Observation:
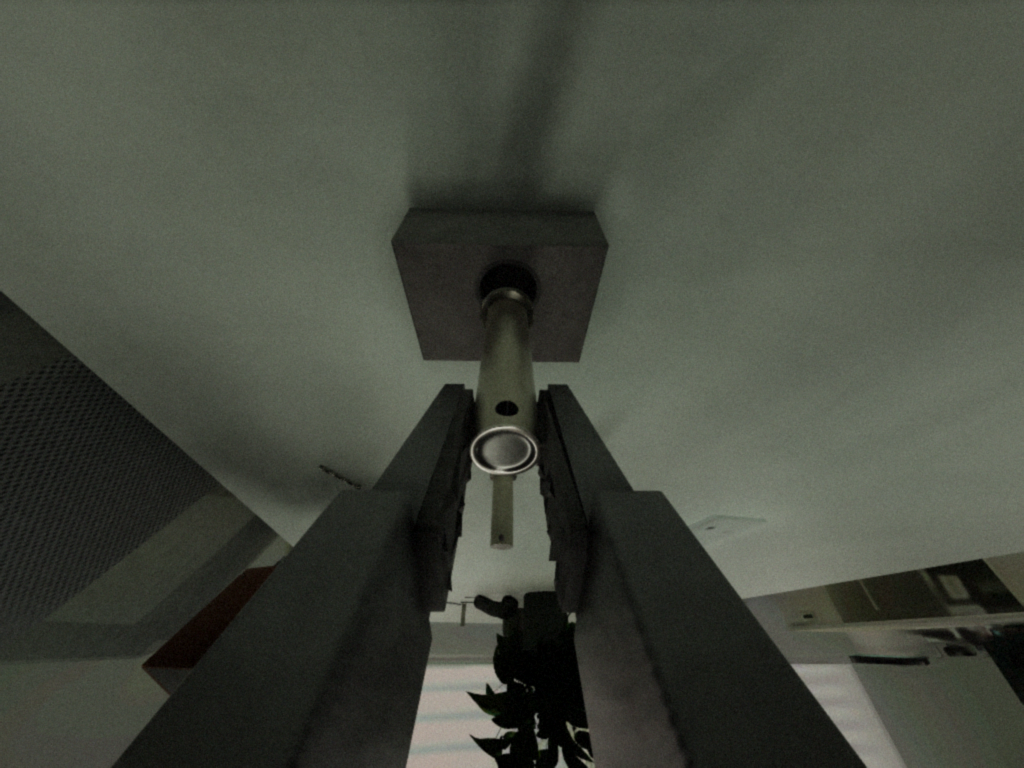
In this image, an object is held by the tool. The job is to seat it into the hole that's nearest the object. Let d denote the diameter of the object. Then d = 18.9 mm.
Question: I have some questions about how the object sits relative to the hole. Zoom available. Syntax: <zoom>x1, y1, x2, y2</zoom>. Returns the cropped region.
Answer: <zoom>400, 230, 710, 540</zoom>
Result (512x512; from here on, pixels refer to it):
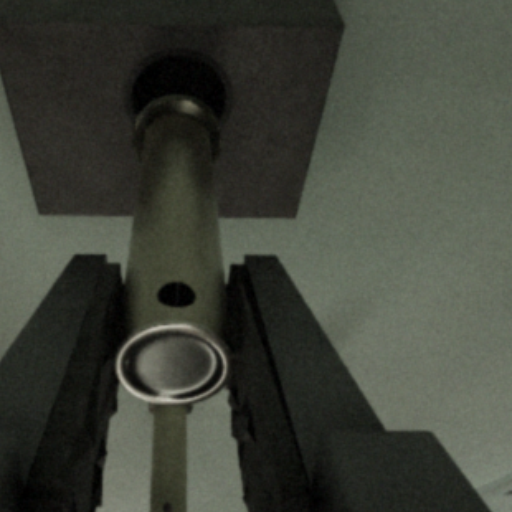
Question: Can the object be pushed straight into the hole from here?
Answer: No. Tilt the object's back end 13.1 degrees to the far side, pivoting on its leading end. Then slide it straight in.
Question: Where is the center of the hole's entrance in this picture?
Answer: [178, 101]
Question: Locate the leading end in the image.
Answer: [177, 137]
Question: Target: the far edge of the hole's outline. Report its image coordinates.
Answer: [177, 140]
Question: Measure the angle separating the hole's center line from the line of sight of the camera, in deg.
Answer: 32.3 degrees
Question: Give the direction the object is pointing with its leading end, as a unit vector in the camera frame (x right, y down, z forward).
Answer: [-0.01, -0.59, 0.81]
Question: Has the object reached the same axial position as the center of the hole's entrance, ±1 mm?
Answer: No
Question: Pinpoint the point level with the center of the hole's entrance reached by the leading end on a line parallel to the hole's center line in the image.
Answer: [177, 101]
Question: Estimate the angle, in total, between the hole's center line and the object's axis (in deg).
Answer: 13.1 degrees
